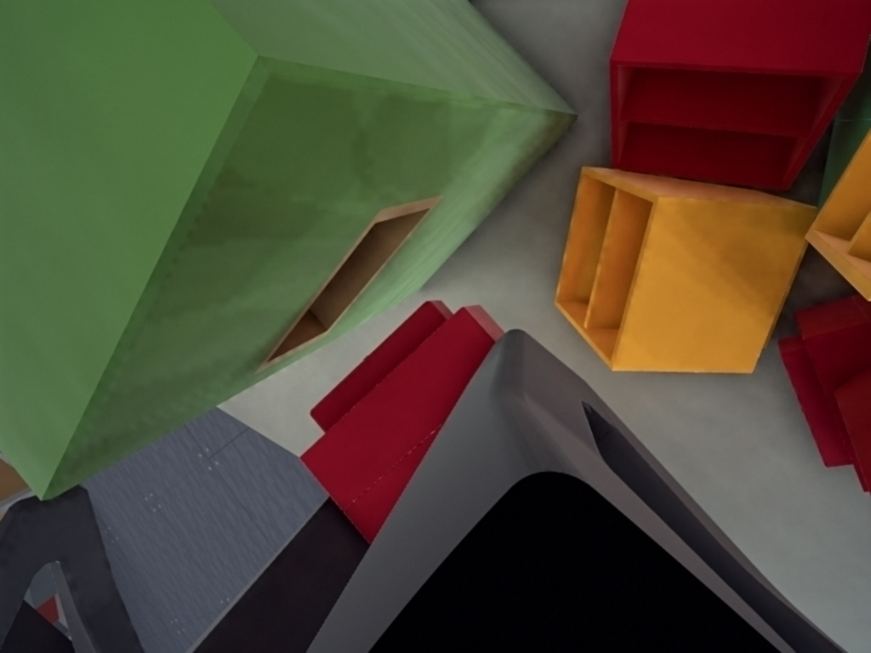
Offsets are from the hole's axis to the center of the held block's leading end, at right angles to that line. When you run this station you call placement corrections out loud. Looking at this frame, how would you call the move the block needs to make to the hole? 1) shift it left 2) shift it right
2
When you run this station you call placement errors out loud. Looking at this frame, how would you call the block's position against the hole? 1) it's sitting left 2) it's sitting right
1
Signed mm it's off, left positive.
4 mm
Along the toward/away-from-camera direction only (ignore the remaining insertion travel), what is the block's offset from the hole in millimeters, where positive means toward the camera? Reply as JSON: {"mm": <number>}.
{"mm": 4}
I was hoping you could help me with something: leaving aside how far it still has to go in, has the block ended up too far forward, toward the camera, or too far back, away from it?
forward
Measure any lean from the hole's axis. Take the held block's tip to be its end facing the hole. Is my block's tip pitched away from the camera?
Yes.
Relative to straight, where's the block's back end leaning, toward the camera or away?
It's leaning toward the camera.
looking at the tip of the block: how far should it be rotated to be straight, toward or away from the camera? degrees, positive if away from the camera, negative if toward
-2.1°
